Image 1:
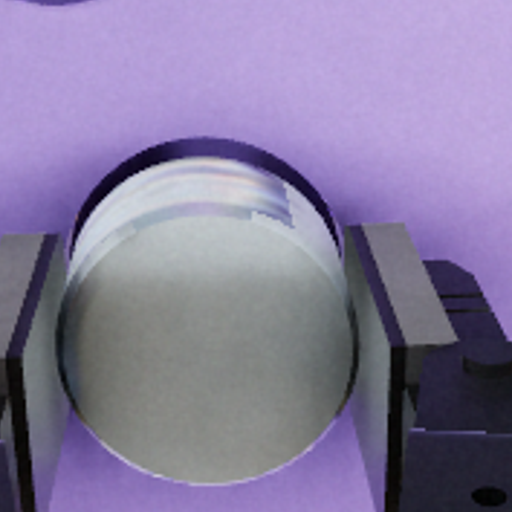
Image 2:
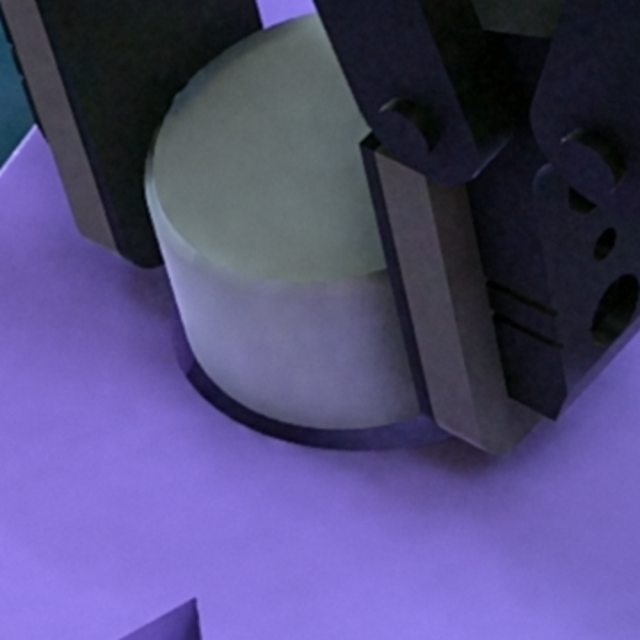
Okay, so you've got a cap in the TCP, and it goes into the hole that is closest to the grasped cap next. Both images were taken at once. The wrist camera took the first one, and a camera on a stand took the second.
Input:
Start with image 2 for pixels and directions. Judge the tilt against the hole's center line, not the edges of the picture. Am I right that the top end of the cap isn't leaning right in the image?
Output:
Yes
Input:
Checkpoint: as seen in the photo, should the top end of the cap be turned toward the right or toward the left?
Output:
right
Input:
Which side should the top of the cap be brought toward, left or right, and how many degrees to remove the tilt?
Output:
Right, 7.1°
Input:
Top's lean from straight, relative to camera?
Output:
8.1° toward the camera.
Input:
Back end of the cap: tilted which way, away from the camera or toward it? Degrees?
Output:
Toward the camera, 8.1°
